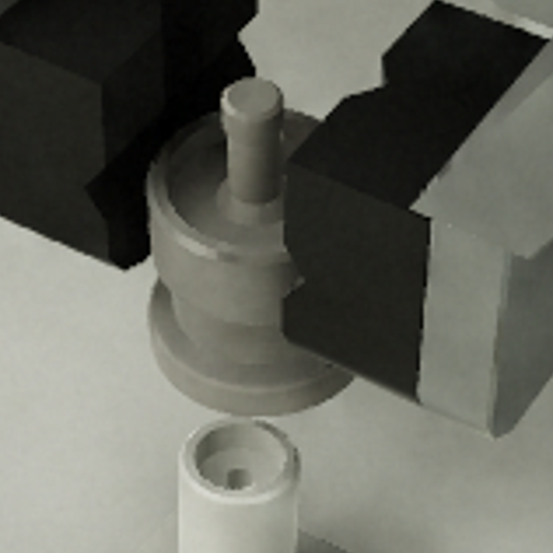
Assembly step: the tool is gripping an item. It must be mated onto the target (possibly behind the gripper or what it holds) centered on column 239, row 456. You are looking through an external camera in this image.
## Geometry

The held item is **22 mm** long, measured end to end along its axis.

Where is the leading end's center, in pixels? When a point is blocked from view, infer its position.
(262, 335)
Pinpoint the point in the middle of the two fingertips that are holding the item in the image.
(266, 267)
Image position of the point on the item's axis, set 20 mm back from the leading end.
(253, 119)
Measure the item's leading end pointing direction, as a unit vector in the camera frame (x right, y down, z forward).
[0.00, 0.63, 0.78]
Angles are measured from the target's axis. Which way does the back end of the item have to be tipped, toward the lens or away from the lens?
Away from the lens
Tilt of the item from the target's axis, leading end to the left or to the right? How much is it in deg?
Right, 3 degrees
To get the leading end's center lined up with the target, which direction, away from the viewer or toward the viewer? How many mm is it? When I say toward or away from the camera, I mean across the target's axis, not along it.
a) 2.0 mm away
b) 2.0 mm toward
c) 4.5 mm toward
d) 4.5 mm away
b
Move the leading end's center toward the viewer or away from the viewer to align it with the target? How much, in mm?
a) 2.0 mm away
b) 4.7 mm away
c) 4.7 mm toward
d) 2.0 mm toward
d
